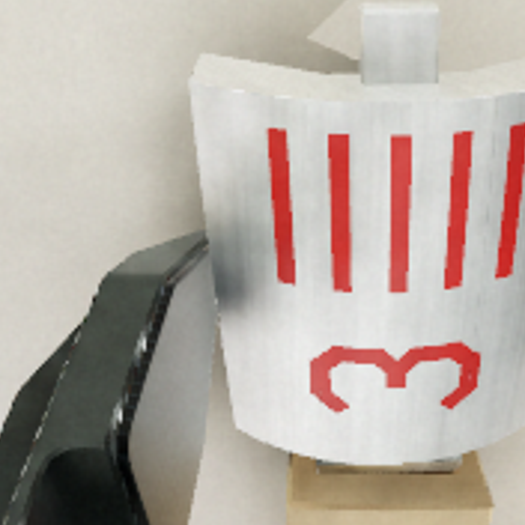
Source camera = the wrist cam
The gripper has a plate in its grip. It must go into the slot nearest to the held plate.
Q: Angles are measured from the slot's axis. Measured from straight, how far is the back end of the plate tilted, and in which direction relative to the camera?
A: 13°, toward the camera

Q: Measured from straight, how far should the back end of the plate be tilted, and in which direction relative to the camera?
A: 13°, away from the camera

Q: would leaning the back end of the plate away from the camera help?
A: yes

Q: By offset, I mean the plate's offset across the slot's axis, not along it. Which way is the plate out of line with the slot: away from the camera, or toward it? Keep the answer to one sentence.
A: It is out of line toward the camera.

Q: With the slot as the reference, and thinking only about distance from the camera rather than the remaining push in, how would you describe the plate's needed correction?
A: Further from the camera

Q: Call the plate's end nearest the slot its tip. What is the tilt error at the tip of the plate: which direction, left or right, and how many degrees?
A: Right, 2°

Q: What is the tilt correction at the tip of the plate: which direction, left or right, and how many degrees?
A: Left, 2°

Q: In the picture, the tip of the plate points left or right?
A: right
